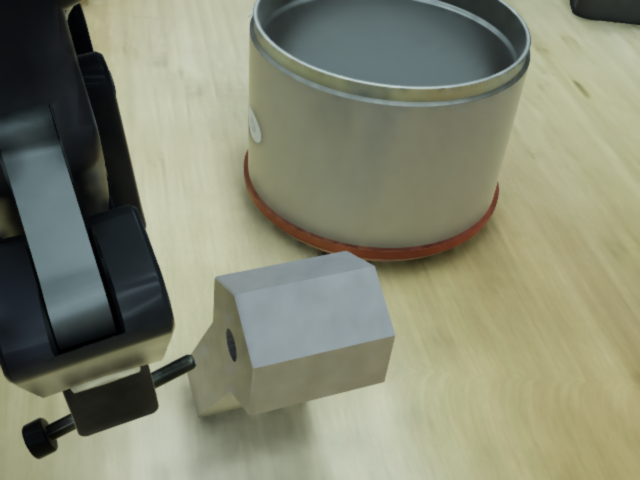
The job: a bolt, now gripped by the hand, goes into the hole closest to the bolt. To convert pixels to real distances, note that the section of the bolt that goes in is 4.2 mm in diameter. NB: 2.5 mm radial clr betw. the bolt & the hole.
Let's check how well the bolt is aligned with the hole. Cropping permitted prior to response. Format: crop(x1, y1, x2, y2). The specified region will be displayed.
crop(120, 270, 280, 430)
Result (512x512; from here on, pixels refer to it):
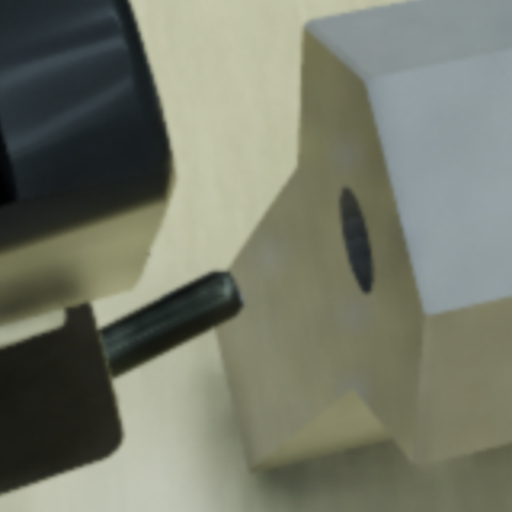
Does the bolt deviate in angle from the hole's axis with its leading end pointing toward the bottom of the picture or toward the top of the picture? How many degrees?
14° up
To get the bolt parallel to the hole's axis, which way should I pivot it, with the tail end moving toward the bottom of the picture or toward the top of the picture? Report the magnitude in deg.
14° up
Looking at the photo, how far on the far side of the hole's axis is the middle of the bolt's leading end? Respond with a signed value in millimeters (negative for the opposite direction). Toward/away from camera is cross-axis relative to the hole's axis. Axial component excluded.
-3
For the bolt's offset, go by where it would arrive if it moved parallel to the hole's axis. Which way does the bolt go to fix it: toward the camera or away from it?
Away from the camera, 3 mm.
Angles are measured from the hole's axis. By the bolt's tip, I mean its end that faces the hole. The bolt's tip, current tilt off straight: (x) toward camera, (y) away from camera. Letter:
x
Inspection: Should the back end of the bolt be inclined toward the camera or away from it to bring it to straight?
The back end should be inclined 16° toward the camera.
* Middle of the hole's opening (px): (356, 240)
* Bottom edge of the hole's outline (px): (368, 294)
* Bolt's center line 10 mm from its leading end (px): (126, 343)
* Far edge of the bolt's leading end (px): (238, 285)
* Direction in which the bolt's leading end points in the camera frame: [0.89, -0.45, 0.08]
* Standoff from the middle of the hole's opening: 11 mm
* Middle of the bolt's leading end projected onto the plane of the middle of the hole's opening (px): (369, 257)
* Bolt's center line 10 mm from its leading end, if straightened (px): (116, 314)
